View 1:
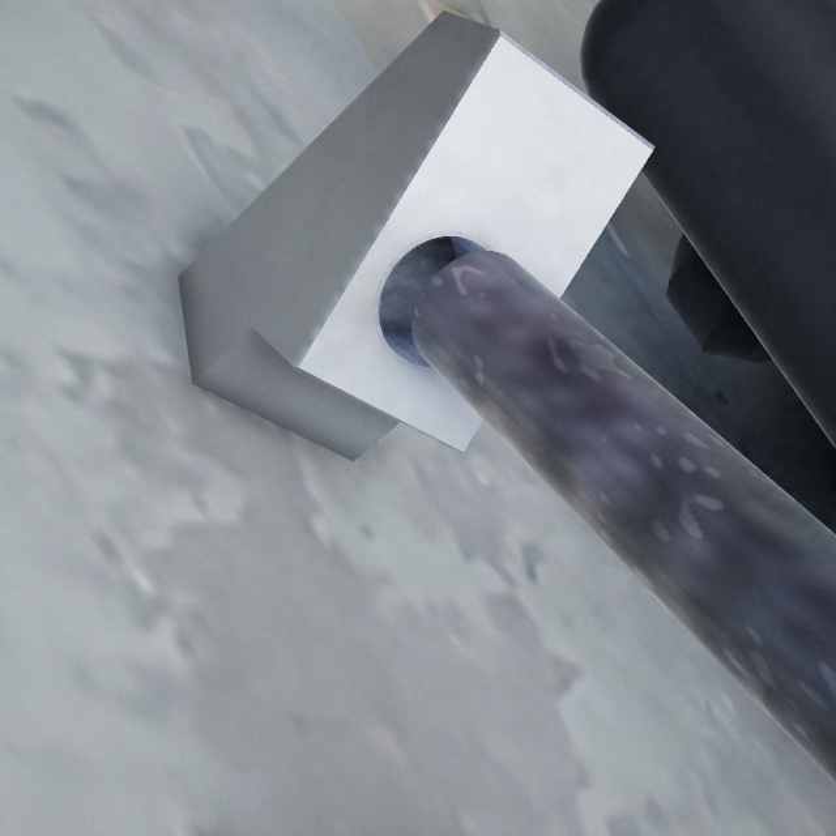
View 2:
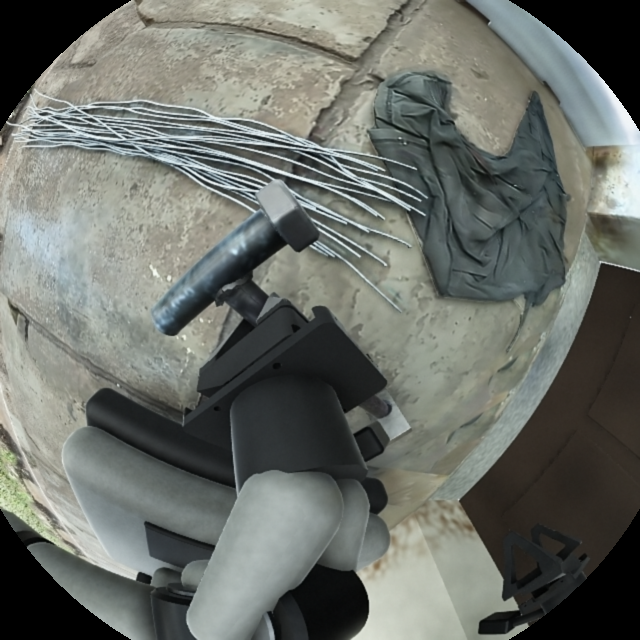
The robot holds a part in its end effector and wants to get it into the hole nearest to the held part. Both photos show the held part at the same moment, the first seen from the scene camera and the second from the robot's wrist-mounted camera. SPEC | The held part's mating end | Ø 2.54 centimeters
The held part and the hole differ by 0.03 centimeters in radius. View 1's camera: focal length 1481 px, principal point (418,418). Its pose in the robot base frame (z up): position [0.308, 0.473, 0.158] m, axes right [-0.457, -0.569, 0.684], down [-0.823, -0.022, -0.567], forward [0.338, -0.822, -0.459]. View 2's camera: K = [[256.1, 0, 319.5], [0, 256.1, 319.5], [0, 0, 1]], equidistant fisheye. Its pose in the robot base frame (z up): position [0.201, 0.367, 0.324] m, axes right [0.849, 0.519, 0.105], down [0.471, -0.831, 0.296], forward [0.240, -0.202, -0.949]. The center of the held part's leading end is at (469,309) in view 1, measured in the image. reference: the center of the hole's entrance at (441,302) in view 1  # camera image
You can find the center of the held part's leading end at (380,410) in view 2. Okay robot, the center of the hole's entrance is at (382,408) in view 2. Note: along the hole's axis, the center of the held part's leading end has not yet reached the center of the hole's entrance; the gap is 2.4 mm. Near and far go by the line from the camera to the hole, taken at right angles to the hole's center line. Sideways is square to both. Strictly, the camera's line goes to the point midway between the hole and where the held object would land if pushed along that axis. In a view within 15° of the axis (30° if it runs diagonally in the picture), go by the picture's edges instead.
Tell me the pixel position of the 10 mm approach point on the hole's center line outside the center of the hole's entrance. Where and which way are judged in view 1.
(465,319)

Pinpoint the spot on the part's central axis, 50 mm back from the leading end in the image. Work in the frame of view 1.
(616,448)

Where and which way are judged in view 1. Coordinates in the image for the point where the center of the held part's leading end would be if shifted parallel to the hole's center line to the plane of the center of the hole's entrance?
(463,305)

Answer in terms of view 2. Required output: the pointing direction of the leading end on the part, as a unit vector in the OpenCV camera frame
[0.55, 0.57, 0.61]

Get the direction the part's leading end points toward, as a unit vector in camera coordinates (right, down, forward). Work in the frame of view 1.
[-0.46, -0.52, 0.72]

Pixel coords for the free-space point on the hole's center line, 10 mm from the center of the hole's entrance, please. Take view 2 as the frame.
(381,406)

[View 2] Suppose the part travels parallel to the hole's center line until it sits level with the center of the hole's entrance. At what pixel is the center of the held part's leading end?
(380,410)

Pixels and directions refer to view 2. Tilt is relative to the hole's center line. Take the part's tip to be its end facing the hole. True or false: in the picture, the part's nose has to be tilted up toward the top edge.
True

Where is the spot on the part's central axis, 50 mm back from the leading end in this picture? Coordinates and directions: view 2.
(365,398)

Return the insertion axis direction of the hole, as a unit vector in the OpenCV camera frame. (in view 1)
[-0.43, -0.38, 0.82]

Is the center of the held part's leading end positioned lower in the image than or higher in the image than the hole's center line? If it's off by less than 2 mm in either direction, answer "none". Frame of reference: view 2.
Lower

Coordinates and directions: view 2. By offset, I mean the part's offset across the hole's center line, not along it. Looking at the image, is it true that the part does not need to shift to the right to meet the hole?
No

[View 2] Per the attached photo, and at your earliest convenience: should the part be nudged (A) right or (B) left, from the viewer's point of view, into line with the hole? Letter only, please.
A

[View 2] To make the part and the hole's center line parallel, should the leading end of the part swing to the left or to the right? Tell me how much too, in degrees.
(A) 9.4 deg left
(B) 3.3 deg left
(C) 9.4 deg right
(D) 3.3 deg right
A

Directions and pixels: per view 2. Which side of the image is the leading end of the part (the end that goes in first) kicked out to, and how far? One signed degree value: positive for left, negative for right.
-9.4°

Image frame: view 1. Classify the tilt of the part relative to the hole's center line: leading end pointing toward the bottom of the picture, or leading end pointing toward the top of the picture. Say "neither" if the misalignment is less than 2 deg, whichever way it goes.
Up

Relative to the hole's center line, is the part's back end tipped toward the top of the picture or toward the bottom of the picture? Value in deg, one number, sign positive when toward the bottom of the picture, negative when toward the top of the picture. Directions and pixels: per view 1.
5.7
